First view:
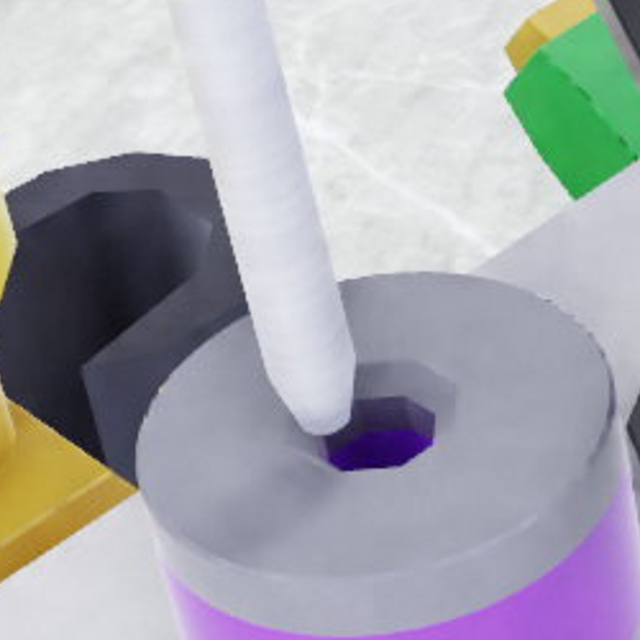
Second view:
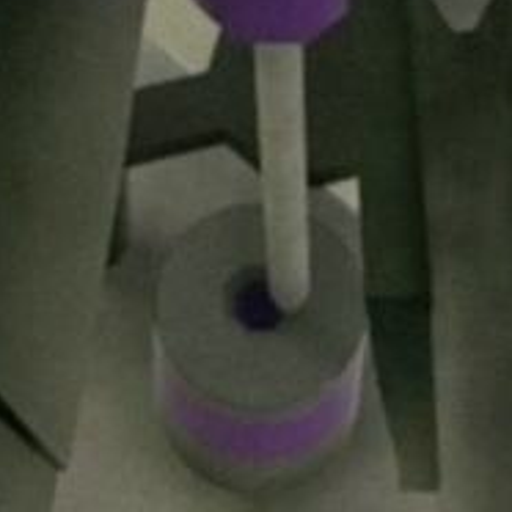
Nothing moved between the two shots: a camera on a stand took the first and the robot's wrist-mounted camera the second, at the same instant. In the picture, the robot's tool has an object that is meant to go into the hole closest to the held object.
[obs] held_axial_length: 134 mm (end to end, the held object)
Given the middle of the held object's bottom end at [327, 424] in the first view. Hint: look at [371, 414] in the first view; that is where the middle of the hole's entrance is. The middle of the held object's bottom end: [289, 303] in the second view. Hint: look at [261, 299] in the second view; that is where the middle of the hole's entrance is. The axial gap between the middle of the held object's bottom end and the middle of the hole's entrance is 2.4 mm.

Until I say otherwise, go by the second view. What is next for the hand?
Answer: Swing the object's top 3.1 deg to the right and 2.6 deg further from the camera, pivoting on its leading end. Shift the object 3.7 mm to the left and 1.5 mm further from the camera. Then slide it straight in.
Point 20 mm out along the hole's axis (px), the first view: [307, 126]
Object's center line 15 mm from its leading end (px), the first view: [267, 198]
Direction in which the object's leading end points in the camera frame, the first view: [0.23, 0.88, 0.42]
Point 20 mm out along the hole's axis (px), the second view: [265, 215]
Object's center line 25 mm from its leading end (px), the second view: [285, 203]
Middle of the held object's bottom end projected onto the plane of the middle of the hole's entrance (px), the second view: [288, 312]
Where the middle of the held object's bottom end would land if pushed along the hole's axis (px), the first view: [334, 457]
